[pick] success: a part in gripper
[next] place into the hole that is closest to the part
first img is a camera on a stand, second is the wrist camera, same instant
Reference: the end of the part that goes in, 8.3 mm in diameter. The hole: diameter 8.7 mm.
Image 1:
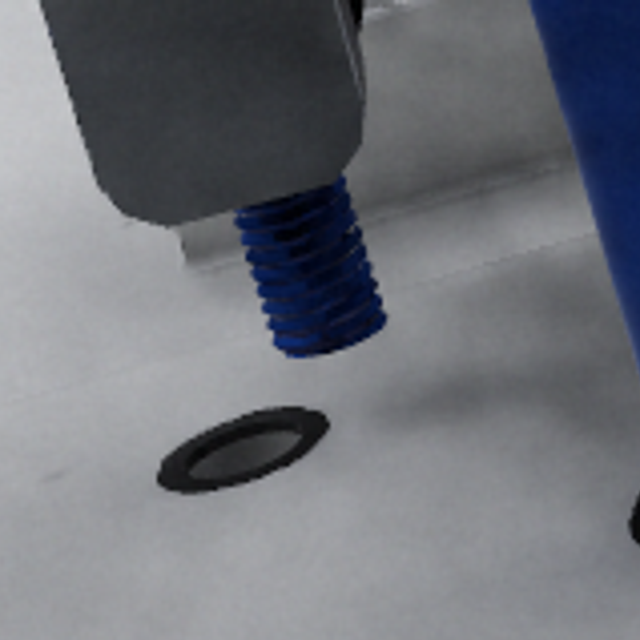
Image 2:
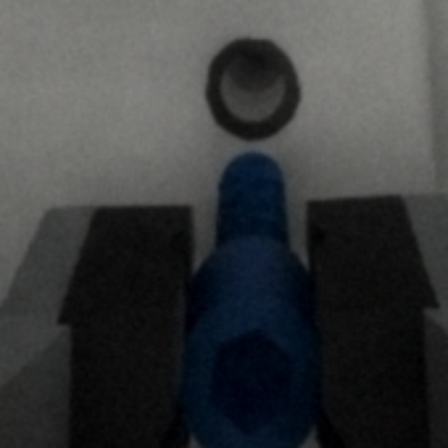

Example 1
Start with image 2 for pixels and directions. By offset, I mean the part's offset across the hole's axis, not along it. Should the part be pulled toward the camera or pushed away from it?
pulled
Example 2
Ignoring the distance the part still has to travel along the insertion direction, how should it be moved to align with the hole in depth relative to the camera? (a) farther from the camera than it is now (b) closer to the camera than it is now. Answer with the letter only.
b
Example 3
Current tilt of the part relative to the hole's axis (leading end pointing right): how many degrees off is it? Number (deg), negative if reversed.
-1
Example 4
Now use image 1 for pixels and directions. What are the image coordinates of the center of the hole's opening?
(243, 449)
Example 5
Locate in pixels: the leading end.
(331, 334)
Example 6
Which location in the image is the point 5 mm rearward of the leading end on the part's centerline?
(309, 268)
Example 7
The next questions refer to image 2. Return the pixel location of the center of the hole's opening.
(252, 88)
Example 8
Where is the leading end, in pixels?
(252, 186)
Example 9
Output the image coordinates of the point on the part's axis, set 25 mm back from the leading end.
(250, 348)
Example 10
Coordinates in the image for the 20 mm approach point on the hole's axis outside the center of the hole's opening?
(247, 168)
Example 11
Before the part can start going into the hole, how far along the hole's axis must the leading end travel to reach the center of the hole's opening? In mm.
6.4 mm
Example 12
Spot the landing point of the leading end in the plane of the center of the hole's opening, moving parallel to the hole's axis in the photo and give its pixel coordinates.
(253, 159)
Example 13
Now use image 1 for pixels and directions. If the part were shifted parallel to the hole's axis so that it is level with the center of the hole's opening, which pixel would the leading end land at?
(358, 416)
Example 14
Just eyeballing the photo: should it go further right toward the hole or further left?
It should go further left.
